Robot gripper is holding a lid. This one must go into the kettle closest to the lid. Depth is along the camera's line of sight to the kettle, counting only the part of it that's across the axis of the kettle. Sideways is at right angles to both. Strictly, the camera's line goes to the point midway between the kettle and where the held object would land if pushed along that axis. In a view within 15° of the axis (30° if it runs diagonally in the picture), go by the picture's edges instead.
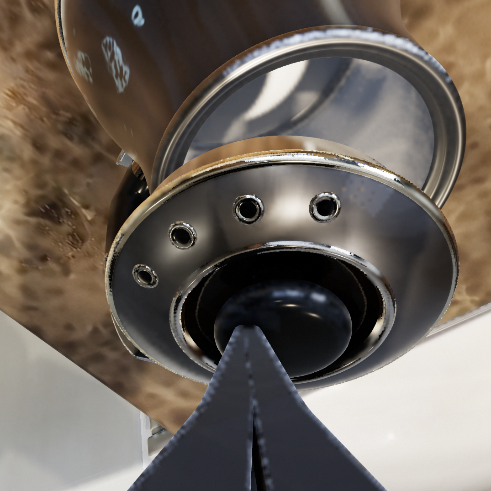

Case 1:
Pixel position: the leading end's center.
(274, 253)

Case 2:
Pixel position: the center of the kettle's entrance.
(313, 191)

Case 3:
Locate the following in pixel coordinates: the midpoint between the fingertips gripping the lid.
(247, 347)

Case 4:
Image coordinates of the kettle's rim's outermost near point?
(264, 65)

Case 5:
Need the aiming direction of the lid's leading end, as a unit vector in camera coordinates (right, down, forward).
[0.01, -0.65, 0.76]

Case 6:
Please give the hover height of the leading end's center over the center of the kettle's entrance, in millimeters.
21.6 mm

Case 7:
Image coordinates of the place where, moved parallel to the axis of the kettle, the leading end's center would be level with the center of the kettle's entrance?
(254, 201)

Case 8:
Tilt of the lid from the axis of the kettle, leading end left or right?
Right
